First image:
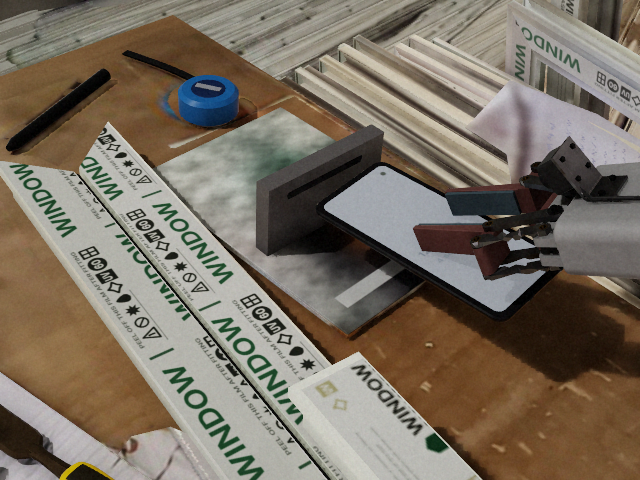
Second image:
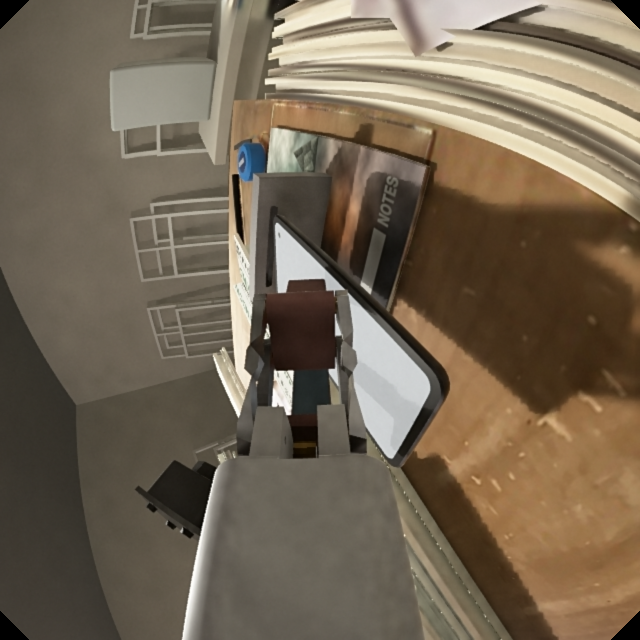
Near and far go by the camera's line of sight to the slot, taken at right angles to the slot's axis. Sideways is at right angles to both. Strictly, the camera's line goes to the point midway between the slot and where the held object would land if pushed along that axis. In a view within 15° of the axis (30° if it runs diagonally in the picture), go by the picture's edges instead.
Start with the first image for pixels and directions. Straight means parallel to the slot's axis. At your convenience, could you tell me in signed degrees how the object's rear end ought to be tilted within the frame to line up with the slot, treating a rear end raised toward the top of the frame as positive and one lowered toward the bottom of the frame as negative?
-4°
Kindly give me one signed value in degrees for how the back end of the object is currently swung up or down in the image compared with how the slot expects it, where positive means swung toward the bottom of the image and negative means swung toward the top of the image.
-4°
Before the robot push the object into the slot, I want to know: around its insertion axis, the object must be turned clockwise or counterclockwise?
Clockwise
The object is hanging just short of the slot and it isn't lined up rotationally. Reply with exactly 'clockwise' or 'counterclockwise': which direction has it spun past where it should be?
counterclockwise
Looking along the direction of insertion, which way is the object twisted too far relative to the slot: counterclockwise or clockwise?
counterclockwise
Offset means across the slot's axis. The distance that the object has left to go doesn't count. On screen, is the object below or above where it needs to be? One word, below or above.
above
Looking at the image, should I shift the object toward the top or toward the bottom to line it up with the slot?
Shift it toward the bottom of the image.
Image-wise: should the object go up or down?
Down
